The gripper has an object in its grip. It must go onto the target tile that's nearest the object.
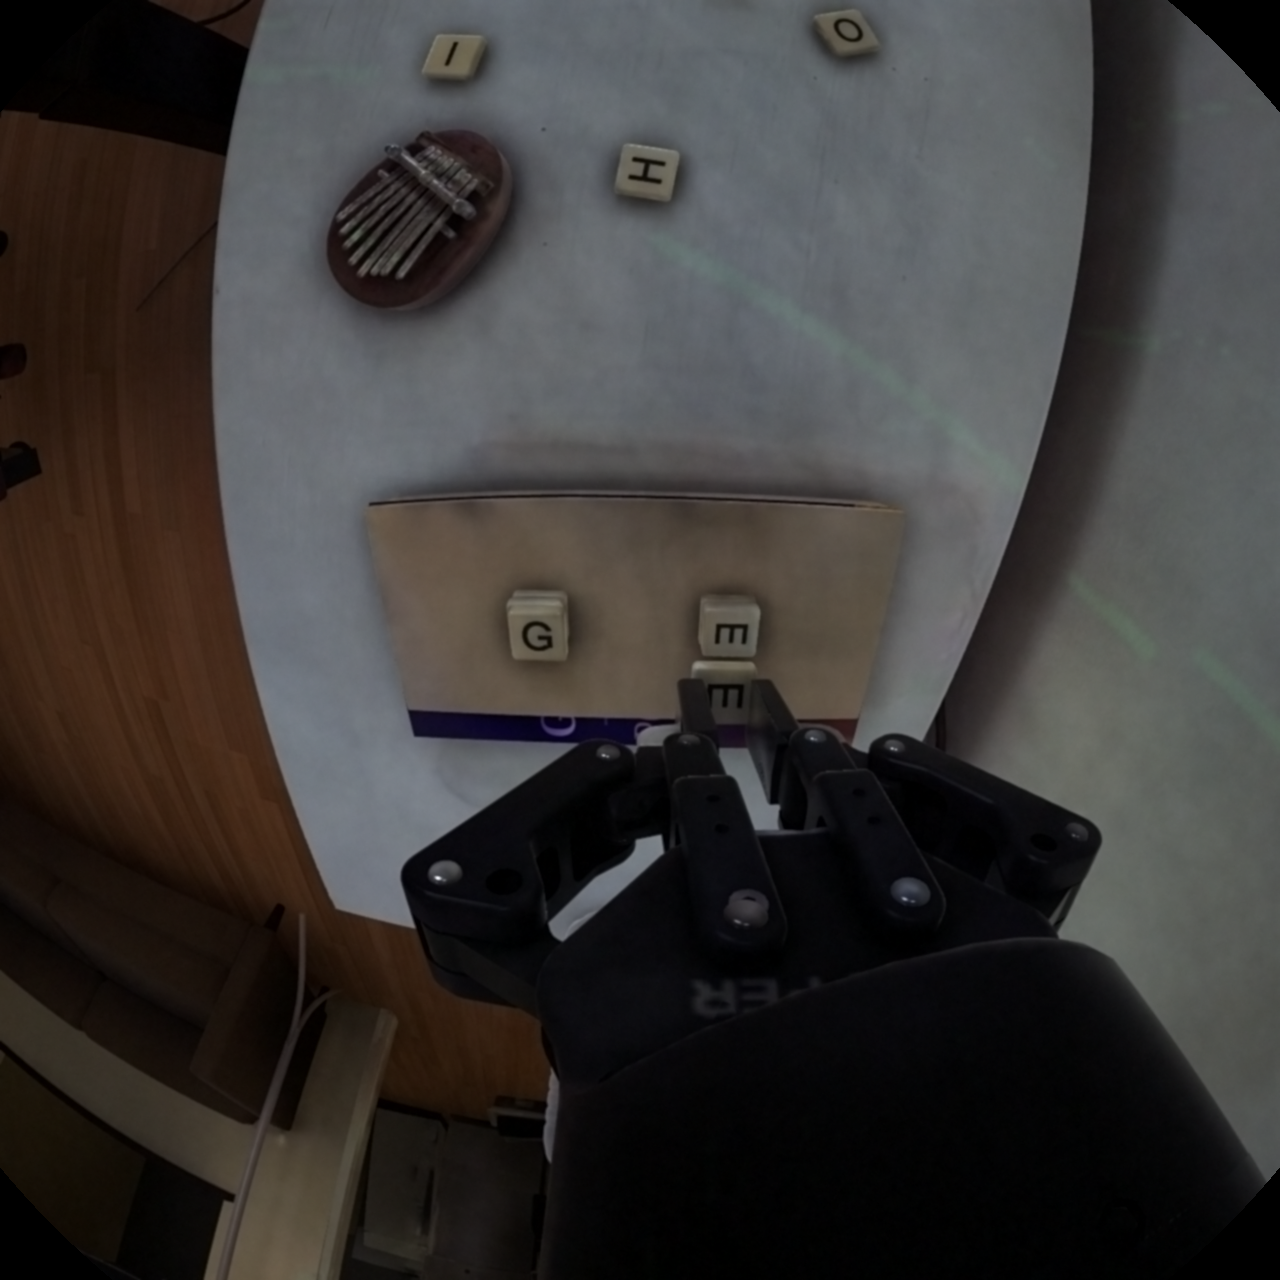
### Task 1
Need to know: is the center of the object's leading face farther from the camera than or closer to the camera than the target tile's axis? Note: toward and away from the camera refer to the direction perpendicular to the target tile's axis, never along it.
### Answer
farther
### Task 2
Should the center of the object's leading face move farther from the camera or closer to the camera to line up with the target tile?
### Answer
closer
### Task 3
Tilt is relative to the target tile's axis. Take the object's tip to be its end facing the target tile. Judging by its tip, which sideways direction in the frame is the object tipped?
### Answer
Left
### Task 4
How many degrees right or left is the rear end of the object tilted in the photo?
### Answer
5° right.
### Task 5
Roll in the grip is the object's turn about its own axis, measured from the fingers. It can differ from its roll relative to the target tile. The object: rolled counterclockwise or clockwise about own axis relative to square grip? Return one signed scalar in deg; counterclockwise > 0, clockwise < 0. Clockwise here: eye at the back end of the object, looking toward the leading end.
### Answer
-1
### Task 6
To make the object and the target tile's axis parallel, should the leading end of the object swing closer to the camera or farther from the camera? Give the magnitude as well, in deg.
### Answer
closer, 12 deg
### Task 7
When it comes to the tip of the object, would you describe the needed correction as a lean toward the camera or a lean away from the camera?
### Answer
Toward
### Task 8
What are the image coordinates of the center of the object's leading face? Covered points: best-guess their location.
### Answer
x=721, y=690
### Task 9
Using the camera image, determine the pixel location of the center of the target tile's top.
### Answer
x=731, y=634
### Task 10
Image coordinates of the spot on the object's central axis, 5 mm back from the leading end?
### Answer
x=723, y=696
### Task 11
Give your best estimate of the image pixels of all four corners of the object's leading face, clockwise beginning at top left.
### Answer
x=692, y=660, x=754, y=661, x=749, y=718, x=688, y=718
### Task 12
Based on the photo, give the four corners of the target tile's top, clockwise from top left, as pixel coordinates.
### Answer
x=705, y=608, x=761, y=609, x=755, y=658, x=701, y=657
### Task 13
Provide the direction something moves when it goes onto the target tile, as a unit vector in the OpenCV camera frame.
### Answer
[0.02, -0.50, 0.87]
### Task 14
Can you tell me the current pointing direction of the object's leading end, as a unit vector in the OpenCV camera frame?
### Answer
[-0.01, -0.30, 0.95]
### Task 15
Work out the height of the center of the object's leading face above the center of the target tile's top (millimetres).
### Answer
27.2 mm
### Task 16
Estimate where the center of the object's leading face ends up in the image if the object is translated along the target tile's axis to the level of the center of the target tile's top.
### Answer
x=713, y=645
